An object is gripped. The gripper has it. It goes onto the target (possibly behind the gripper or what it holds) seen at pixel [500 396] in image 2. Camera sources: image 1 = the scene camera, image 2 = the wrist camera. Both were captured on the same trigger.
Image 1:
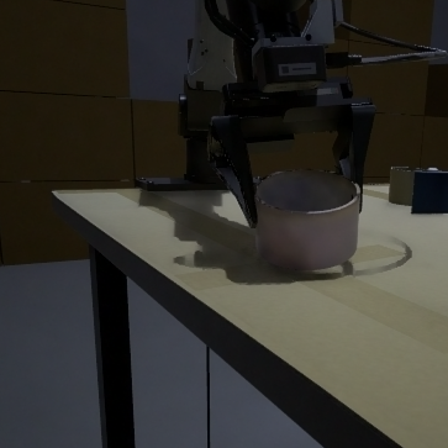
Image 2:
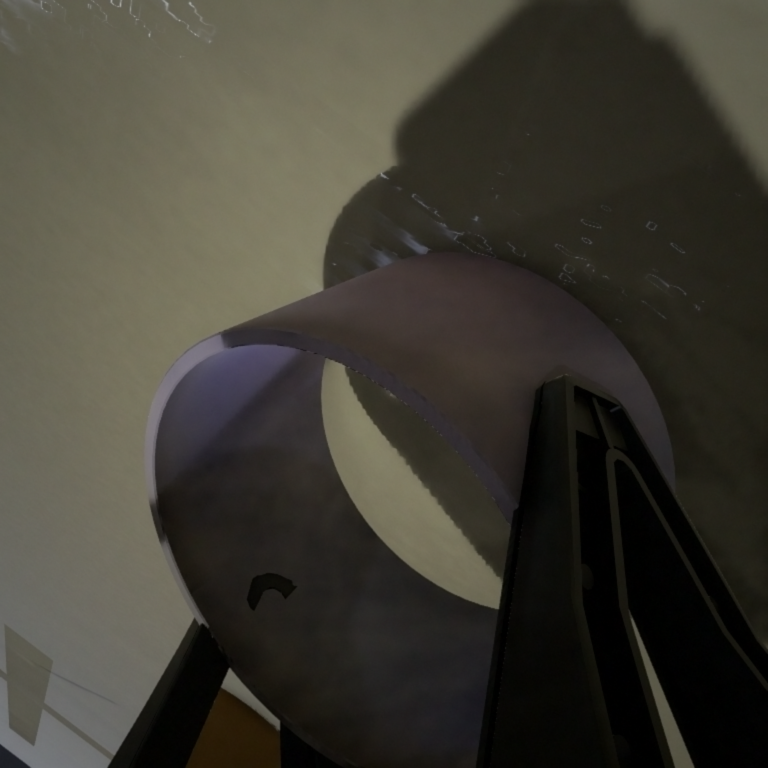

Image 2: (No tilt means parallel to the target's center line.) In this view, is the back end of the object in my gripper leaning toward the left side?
Yes
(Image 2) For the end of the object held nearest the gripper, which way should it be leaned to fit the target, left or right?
right
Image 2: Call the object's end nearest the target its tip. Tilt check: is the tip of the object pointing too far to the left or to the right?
right
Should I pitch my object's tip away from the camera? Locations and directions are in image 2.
No.
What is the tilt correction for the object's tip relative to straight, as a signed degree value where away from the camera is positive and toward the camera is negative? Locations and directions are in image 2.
-13°
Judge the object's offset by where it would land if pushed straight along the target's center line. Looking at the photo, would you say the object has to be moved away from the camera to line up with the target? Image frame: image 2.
No
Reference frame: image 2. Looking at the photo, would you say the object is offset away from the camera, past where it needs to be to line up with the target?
Yes
